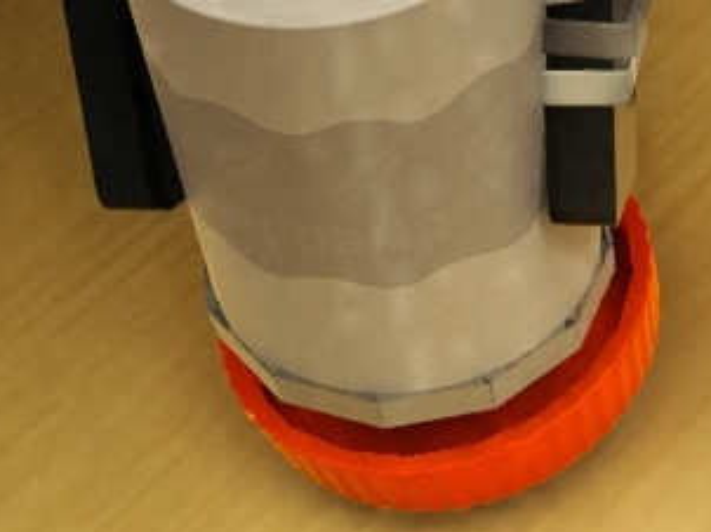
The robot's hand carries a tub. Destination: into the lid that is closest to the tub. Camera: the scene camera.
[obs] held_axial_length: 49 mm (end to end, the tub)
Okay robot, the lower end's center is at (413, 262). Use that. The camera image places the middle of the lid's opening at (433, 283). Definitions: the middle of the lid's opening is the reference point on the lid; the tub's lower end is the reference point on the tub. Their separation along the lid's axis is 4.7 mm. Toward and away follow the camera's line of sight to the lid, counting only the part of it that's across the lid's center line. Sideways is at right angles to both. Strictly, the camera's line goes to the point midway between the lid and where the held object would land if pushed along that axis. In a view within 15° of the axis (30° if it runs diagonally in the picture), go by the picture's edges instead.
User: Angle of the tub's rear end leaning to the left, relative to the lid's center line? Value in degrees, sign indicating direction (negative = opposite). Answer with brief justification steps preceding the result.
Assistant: Lower end at (413, 262)
30 mm back along its center line: (362, 56)
If it were straight, that would be at (321, 66)
The difference has a component of 41.7 px to the right
At about 10.39 px/mm, that's 41.7 / 10.39 = 4.0 mm
Its rear end leans asin(4.0 / 30) = 8° that way, so its lower end points to the left
So: -8
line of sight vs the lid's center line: 42°
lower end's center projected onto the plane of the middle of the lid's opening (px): (425, 288)
